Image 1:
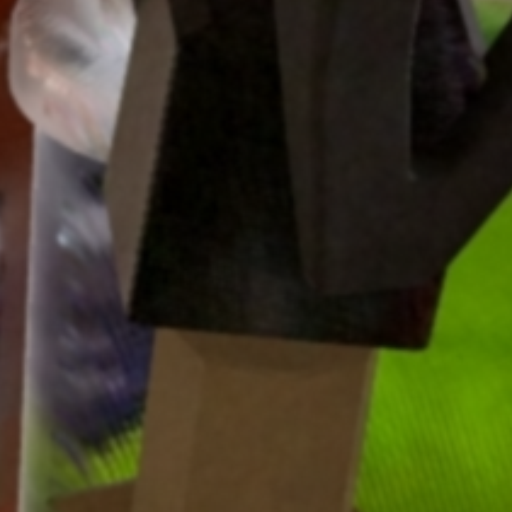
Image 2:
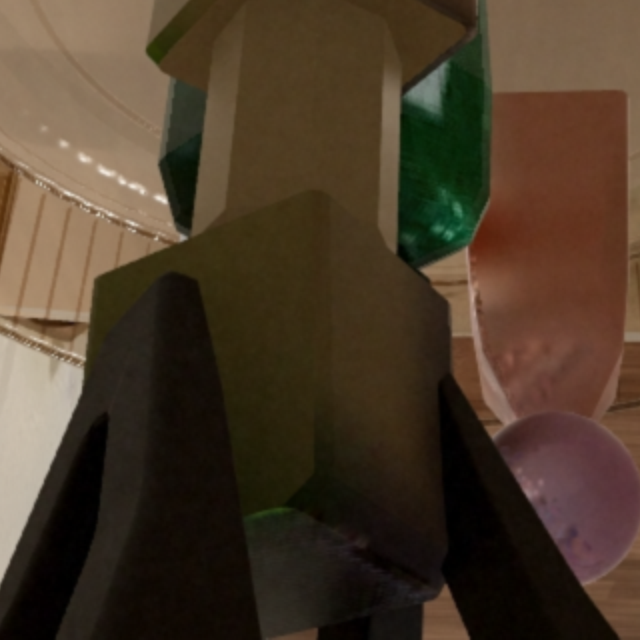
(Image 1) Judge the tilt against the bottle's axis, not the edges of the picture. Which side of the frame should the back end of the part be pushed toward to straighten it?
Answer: Left

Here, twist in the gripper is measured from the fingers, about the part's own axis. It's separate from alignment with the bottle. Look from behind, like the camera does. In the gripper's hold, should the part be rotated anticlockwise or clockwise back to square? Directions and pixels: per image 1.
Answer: It should be rotated anticlockwise by 23 degrees.

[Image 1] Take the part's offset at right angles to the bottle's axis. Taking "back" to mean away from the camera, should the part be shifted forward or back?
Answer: forward

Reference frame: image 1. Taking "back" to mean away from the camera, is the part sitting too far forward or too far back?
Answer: too far back

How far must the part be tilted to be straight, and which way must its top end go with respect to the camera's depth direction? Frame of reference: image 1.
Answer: 3 degrees, top end toward the camera

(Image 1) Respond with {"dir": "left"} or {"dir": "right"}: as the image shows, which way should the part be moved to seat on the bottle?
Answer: {"dir": "right"}

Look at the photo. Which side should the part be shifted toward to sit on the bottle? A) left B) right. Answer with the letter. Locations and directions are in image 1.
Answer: B
